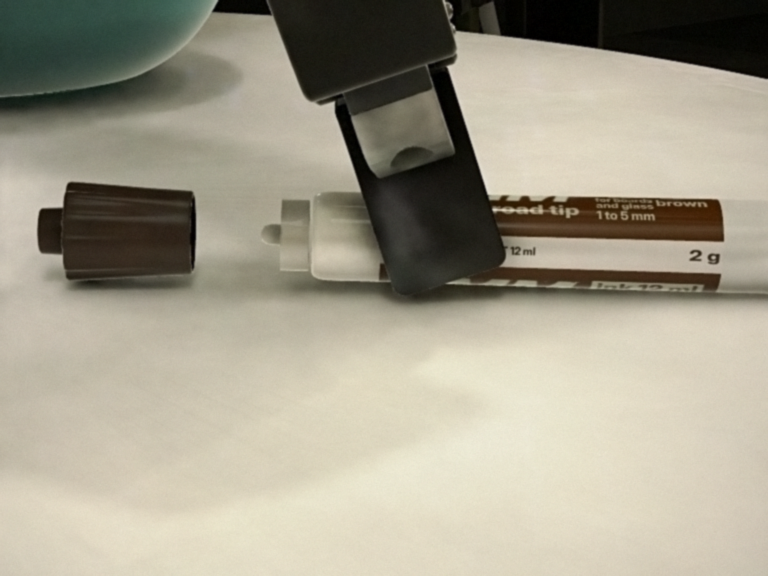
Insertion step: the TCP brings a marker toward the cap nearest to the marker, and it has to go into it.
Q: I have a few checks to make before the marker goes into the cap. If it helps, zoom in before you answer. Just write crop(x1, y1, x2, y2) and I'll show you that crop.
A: crop(90, 90, 370, 370)
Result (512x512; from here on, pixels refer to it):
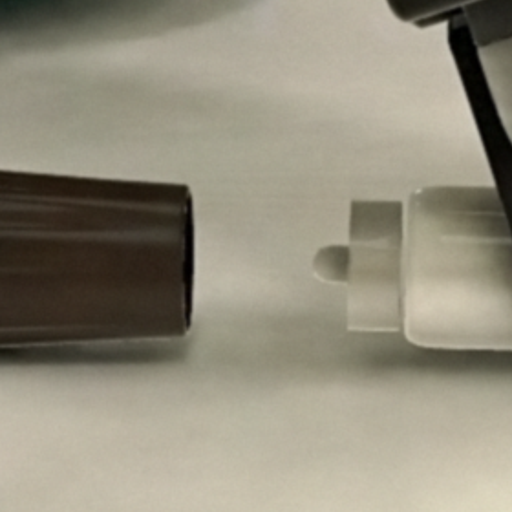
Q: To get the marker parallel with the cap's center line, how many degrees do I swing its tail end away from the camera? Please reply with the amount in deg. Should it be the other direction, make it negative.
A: -1
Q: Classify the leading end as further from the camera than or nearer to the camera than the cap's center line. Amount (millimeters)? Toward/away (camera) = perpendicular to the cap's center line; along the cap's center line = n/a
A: Unclear from this view: somewhere between 5.0 mm nearer and 7.0 mm further. A closer look or another angle would help.
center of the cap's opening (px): [188, 261]
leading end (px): [311, 263]
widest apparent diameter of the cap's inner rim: 139 px
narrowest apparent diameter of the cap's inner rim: 10 px
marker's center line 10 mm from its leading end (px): [408, 266]
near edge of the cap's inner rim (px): [183, 261]
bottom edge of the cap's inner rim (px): [187, 332]
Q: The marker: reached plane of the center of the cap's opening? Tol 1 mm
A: no
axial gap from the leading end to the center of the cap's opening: 12.7 mm
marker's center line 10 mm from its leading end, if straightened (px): [408, 265]
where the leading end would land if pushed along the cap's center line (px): [188, 261]
